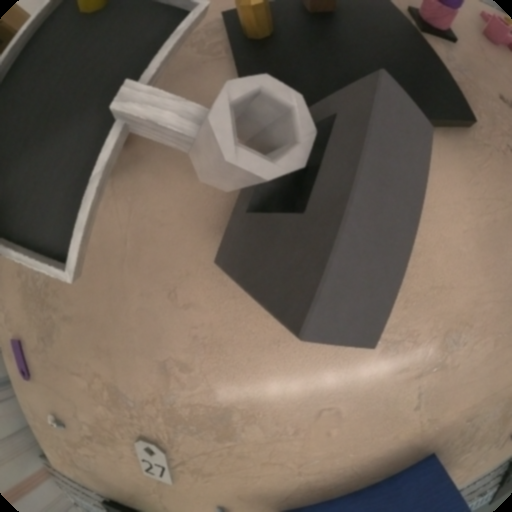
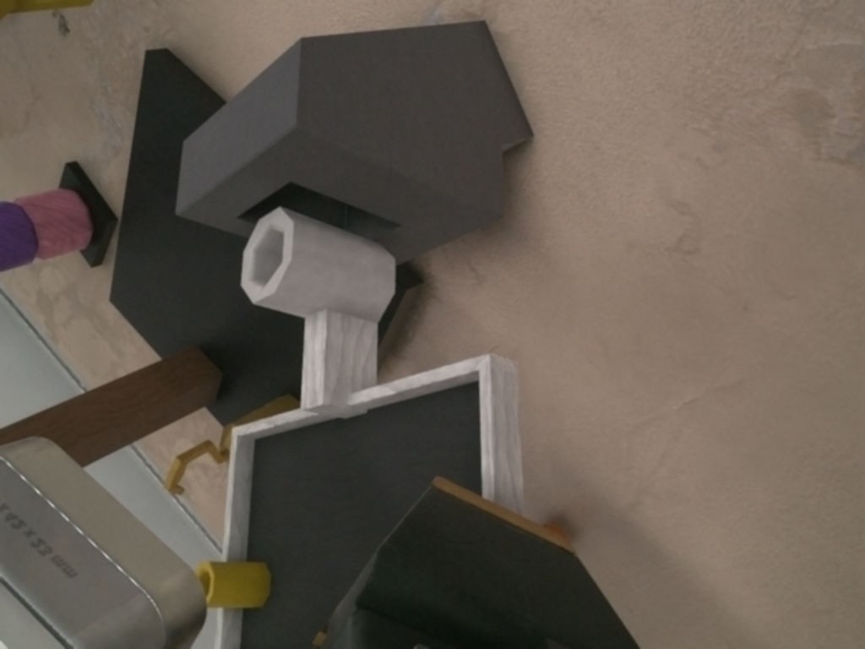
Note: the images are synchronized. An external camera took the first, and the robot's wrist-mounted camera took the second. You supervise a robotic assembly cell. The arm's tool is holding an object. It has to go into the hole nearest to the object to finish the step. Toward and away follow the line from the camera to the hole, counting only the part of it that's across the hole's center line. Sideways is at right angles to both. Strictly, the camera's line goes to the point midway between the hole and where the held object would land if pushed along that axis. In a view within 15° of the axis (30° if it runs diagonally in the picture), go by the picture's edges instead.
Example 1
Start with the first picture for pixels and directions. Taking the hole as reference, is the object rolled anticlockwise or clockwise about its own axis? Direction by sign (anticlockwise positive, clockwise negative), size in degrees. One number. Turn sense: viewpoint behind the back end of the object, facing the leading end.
-1
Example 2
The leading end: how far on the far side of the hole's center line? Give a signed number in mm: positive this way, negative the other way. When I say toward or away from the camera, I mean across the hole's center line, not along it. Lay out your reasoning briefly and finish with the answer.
The first picture: leading end at (278, 160), hole at (283, 169)
The second picture: leading end at (321, 232), hole at (320, 221)
Let g be the gap along the axis, d the offset away from the first picture's camera, and s the offset downward in the first picture
s ≈ -2.1 mm
In the first picture it looks 3.1 mm out along the axis: 0.93 g + 0.37 d = 3.1
In the second picture it looks 0.7 mm across the axis (right is positive): 0.56 d + 0.83 s = 0.7
Solving: g = 1.6 mm, d = 4.4 mm
So: 4.4
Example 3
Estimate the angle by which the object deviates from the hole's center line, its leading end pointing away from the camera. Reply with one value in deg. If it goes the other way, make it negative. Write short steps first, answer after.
Leading end at (278, 160)
50 mm back along its center line: (148, 103)
If it were straight, that would be at (149, 103)
The difference has a component of 0.2 px nearer to the camera
At about 0.66 px/mm, that's 0.2 / 0.66 = 0.3 mm
Its back end leans asin(0.3 / 50) = 0° that way
So: 0
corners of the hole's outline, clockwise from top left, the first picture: (271, 145), (337, 112), (304, 213), (245, 212)
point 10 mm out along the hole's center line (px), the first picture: (259, 156)
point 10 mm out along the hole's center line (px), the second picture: (318, 248)
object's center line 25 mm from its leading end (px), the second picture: (318, 299)
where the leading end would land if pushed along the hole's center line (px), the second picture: (321, 227)
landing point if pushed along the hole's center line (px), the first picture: (282, 162)
